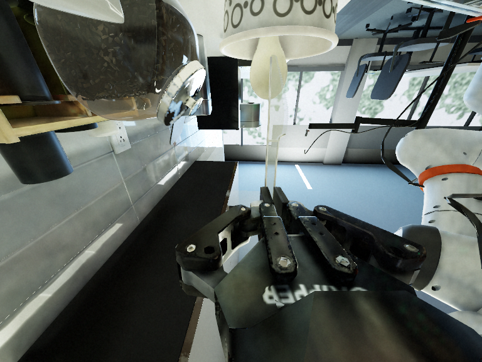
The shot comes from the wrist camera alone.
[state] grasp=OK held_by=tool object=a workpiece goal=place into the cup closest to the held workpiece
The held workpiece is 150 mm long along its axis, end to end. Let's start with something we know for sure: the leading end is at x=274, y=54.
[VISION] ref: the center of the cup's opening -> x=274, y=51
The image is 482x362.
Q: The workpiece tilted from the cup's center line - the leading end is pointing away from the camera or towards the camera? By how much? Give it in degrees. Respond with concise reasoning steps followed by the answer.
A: If it were straight, the workpiece would be seen about 81° from end-on
It's seen about 68° from end-on
Its rear end leans 81 - 68 = 13° towards the camera, so its leading end points away from the camera
Final answer: Away, 13°
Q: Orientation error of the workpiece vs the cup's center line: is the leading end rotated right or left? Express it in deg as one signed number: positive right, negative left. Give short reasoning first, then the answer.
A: Leading end at x=274, y=54
50 mm back along its center line: x=270, y=119
If it were straight, that would be at x=269, y=118
The difference has a component of 0.9 px right
At about 1.09 px/mm, that's 0.9 / 1.09 = 0.8 mm
Its rear end leans asin(0.8 / 50) = 1° that way, so its leading end points left
Final answer: -1
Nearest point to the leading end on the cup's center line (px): x=274, y=53
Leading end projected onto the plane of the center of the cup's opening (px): x=274, y=52
